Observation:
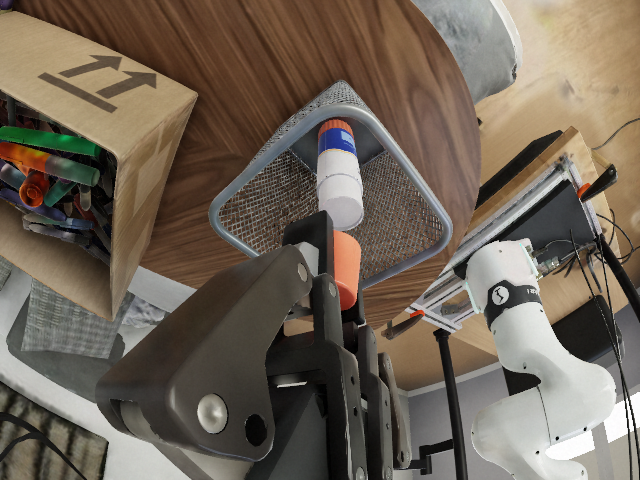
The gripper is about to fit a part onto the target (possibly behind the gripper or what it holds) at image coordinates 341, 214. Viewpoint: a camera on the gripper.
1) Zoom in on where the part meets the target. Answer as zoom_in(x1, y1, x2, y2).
zoom_in(250, 170, 390, 310)
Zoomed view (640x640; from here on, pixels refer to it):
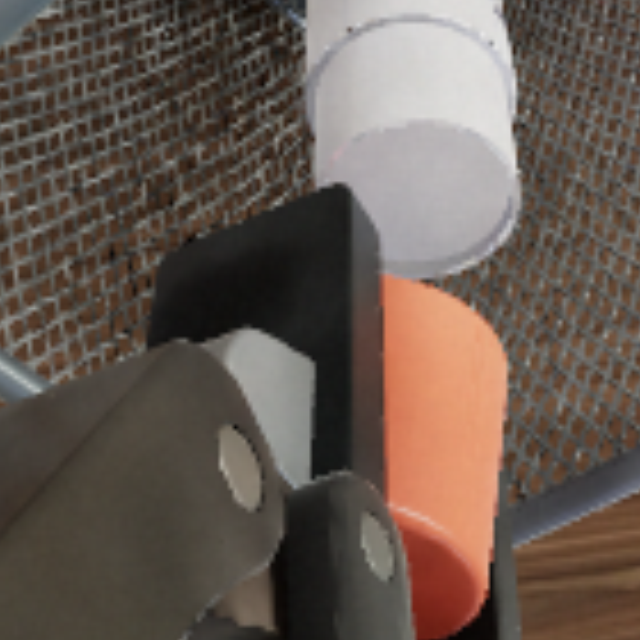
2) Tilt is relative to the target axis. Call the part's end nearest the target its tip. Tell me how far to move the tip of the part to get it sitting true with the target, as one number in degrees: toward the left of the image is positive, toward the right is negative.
7.8°
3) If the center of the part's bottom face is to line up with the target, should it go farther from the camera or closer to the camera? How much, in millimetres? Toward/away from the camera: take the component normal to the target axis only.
2.6 mm closer
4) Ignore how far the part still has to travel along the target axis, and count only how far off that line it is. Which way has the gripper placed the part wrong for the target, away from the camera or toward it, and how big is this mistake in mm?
Away from the camera, 2.6 mm.
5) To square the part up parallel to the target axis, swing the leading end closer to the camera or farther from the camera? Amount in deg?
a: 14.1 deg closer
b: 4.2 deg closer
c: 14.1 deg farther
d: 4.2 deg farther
d
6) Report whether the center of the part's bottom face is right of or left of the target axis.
left
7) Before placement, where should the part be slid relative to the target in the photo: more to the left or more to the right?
It should be slid more to the right.
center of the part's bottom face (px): [374, 363]
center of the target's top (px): [417, 203]
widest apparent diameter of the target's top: 207 px
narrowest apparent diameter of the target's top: 160 px
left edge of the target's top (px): [313, 207]
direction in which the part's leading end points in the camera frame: [0.15, -0.75, 0.65]
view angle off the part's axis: 50.8 deg
